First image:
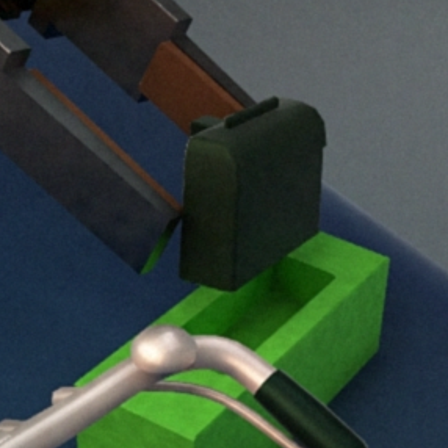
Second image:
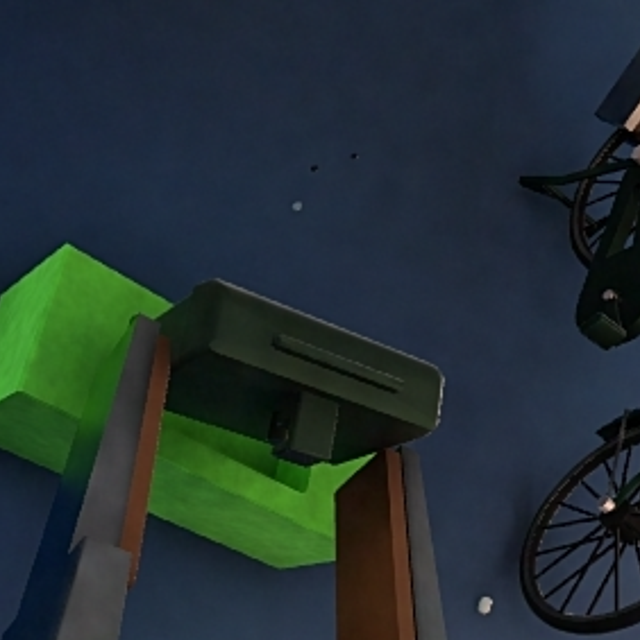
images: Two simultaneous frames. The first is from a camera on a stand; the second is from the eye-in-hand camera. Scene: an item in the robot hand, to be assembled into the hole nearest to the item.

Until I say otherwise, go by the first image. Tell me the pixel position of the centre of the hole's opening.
(252, 309)
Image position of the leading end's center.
(252, 255)
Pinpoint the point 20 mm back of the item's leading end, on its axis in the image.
(258, 171)
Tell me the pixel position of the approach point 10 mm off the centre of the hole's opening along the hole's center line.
(254, 272)
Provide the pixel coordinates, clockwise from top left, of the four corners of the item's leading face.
(175, 280), (270, 221), (320, 234), (232, 296)
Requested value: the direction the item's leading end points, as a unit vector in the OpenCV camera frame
[-0.12, 0.91, 0.40]
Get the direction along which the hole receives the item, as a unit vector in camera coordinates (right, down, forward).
[-0.12, 0.82, 0.55]
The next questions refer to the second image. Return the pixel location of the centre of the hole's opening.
(223, 408)
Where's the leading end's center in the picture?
(243, 399)
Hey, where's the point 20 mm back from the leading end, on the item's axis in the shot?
(299, 370)
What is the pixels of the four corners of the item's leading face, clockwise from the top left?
(140, 324), (348, 400), (337, 467), (123, 398)
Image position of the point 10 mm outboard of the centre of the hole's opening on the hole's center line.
(255, 395)
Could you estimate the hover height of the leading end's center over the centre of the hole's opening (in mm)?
11.7
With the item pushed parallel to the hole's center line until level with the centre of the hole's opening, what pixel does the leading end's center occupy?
(206, 413)
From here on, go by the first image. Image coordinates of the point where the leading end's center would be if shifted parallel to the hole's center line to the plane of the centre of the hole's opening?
(250, 298)
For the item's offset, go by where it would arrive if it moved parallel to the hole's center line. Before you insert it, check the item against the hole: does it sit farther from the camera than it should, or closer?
Farther
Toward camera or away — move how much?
4.3 mm toward the camera.
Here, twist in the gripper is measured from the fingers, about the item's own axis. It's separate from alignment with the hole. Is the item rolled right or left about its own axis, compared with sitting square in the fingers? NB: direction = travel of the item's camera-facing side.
Right
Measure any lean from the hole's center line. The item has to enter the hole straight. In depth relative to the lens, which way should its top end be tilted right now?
Toward the lens
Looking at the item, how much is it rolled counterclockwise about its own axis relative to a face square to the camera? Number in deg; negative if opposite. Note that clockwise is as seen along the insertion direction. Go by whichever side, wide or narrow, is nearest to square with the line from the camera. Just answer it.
-27
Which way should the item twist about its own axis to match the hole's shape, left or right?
Left
